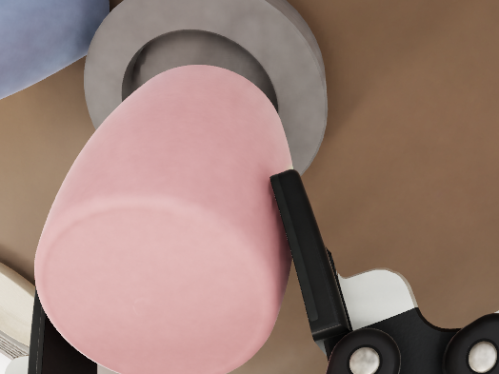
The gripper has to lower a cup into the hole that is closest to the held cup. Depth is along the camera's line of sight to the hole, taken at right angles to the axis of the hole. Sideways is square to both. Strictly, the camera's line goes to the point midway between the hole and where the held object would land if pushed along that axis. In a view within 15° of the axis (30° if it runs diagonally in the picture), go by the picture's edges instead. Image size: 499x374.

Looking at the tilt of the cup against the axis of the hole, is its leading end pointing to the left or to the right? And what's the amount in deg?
2° left
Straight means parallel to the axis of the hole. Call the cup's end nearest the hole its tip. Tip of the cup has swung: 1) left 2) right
1
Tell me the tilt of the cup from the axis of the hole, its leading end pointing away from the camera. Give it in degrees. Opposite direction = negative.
18
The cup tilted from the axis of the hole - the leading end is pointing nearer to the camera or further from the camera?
further
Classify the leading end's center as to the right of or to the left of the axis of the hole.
right
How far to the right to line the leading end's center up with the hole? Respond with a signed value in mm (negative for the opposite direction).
-11.3
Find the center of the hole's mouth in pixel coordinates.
(195, 109)
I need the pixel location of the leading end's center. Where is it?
(199, 151)
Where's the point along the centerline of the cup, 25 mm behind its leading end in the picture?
(193, 170)
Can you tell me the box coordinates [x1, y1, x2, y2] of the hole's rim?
[121, 30, 278, 176]
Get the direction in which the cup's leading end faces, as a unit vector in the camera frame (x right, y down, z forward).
[0.17, -0.36, 0.92]
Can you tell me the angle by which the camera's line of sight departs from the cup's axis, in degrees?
19
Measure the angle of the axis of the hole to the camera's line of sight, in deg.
31
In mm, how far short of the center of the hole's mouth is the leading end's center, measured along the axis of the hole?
28.0 mm
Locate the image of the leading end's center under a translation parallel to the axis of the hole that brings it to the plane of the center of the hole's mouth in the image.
(213, 122)
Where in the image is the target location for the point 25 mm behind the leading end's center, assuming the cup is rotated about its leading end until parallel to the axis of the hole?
(182, 183)
